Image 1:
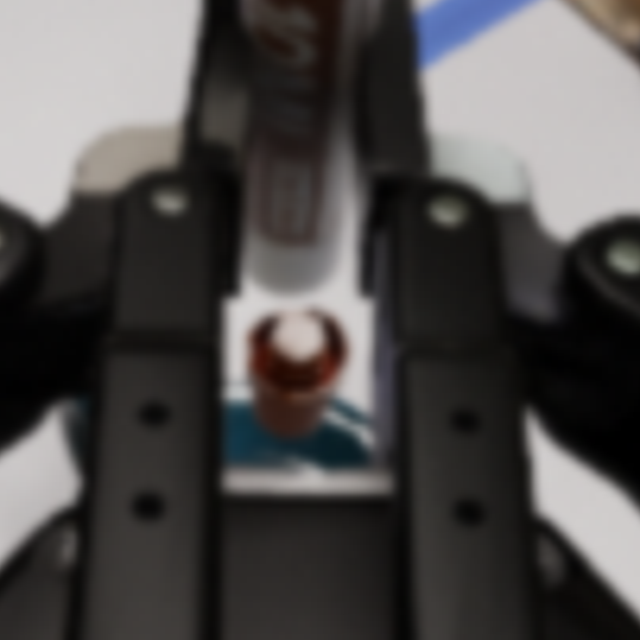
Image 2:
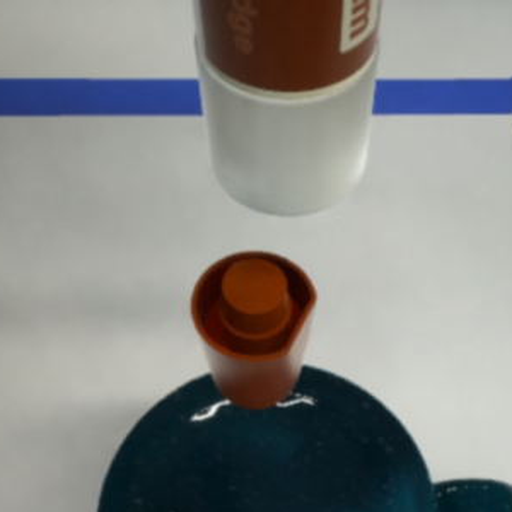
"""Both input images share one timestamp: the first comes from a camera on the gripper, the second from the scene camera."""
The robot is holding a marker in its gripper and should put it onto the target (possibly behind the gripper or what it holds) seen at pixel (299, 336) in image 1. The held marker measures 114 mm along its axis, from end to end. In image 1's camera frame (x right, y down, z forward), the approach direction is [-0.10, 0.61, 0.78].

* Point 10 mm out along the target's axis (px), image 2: (254, 245)

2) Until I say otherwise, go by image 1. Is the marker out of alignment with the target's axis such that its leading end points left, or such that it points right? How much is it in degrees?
Right, 1°
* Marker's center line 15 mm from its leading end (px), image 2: (287, 47)
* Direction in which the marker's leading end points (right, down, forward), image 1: [-0.08, 0.57, 0.82]
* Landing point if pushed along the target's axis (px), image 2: (281, 278)
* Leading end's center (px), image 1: (289, 247)
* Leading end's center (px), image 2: (287, 155)

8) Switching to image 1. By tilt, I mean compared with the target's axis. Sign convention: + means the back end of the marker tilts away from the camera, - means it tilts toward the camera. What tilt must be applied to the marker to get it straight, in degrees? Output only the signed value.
+3

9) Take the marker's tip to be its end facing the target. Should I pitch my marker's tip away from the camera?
No.
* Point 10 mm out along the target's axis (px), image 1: (303, 308)

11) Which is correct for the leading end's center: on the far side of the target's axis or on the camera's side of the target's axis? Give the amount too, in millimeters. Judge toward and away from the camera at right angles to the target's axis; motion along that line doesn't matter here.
Far side, 2.0 mm
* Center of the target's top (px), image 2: (254, 285)
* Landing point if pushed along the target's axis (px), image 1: (280, 323)
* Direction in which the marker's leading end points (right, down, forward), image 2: [-0.05, 0.48, 0.88]
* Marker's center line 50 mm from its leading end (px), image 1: (304, 73)

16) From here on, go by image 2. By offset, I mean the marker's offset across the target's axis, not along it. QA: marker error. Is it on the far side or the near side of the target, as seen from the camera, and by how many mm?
Far side, 1.4 mm

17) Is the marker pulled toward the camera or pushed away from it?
pushed

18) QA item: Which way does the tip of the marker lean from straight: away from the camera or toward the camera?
The tip leans 3° toward the camera.
